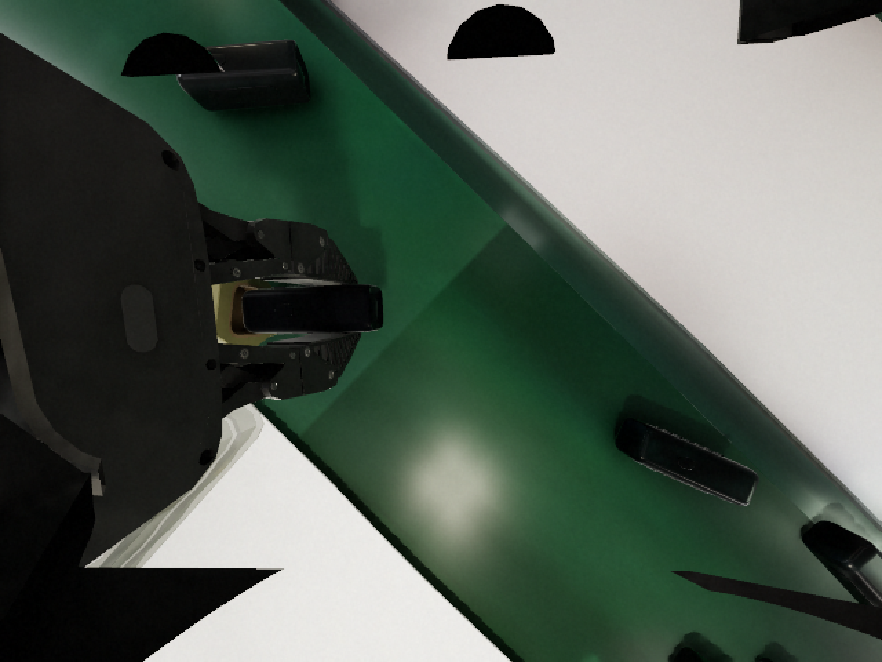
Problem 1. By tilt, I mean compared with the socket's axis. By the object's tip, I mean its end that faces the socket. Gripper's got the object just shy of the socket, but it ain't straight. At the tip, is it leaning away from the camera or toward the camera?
Away
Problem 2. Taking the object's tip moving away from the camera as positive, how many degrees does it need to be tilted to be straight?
-10°
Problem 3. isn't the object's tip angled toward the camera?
no
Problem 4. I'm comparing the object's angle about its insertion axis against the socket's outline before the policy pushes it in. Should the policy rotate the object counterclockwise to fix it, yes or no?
No.
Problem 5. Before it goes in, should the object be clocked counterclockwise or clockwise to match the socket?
clockwise
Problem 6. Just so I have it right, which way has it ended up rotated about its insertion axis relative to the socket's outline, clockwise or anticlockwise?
Anticlockwise
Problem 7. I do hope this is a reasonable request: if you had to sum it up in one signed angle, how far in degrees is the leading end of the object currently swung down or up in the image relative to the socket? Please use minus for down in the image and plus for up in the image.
-7°
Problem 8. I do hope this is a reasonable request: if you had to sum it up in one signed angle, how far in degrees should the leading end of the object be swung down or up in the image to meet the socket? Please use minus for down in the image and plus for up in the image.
+7°
